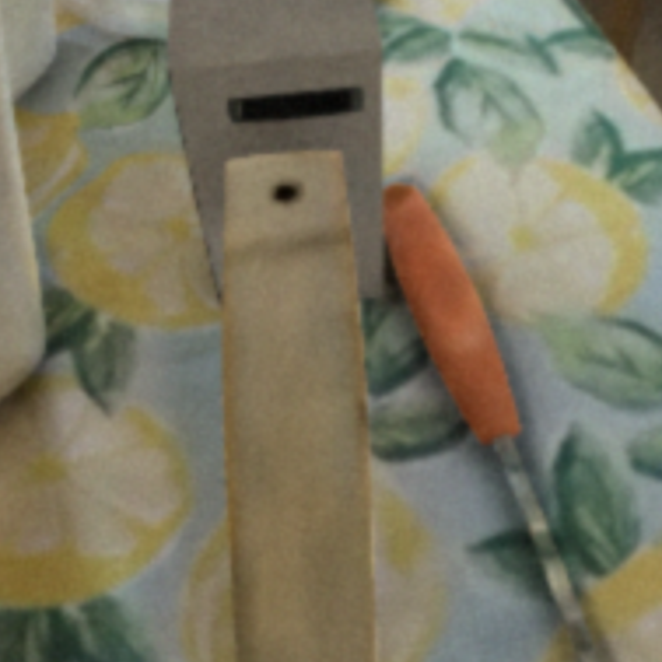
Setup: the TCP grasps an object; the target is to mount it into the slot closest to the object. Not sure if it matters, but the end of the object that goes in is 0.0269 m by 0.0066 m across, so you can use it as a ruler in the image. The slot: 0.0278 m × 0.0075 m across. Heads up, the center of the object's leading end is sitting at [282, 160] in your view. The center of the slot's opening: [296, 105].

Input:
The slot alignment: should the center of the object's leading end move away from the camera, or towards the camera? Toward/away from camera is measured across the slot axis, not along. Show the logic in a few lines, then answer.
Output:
Leading end at [282, 160], slot at [296, 105]
Gap along the axis ≈ 20.1 mm
Pushed straight in, it lands at [277, 99]
Its miss has a component of 7.8 px towards the camera
Scale that way ≈ 2.97 px/mm
Offset = 7.8 / 2.97 = 2.6 mm
Final answer: Away
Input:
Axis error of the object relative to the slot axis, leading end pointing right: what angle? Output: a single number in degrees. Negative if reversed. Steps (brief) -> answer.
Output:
Leading end at [282, 160]
50 mm back along its center line: [292, 343]
If it were straight, that would be at [296, 348]
The difference has a component of 3.6 px left
At about 5.16 px/mm, that's 3.6 / 5.16 = 0.7 mm
Its back end leans asin(0.7 / 50) = 1° that way, so its leading end points right
Final answer: 1
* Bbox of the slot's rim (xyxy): [238, 89, 352, 120]
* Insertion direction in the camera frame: [-0.06, -0.72, 0.69]
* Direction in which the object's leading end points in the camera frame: [-0.04, -0.70, 0.72]
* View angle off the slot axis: 44°
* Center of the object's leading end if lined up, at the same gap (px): [301, 166]
